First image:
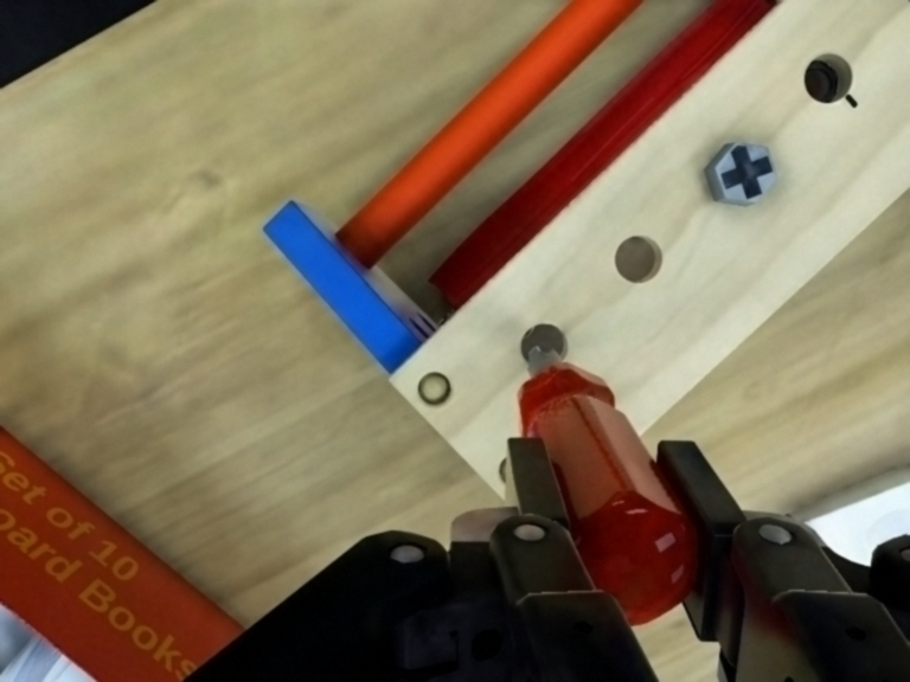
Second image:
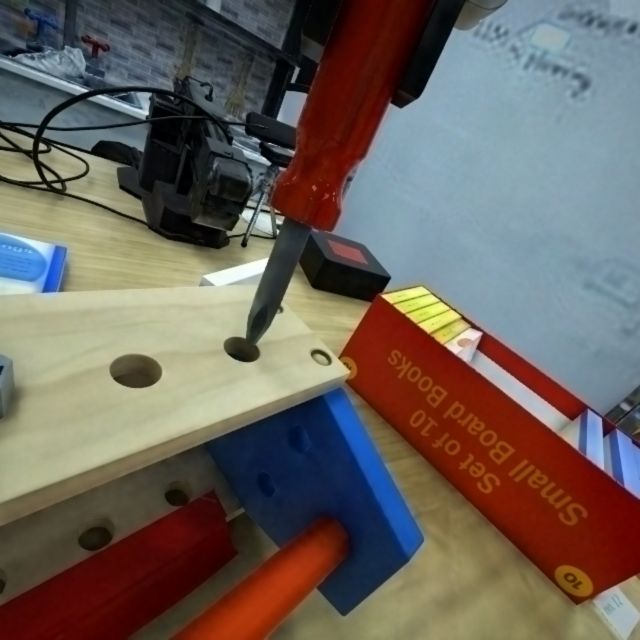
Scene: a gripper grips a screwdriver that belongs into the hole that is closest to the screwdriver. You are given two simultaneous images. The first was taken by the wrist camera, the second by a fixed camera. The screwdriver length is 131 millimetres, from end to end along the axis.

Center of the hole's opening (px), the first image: [544, 346]
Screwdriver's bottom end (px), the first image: [538, 352]
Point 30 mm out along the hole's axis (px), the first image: [555, 359]
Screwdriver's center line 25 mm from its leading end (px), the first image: [548, 376]
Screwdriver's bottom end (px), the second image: [250, 343]
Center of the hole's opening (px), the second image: [242, 348]
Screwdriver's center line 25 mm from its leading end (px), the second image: [272, 287]
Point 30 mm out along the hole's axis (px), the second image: [268, 287]
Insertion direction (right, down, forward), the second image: [-0.42, 0.77, 0.47]
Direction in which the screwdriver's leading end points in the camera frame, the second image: [-0.40, 0.85, 0.34]
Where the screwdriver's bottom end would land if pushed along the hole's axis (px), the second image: [247, 348]
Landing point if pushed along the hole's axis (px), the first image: [537, 350]
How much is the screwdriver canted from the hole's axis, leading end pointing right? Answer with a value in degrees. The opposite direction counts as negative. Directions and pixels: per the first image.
-1
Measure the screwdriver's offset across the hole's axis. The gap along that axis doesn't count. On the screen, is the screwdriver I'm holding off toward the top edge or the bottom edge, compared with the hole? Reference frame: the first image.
bottom
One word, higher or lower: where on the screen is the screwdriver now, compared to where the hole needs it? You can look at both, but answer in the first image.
lower
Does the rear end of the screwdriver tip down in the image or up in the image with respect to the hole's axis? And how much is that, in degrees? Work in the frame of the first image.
9 deg down
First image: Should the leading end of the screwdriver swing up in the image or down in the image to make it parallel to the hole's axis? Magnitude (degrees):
9 deg down
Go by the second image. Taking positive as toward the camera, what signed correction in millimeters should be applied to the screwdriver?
+1.5 mm
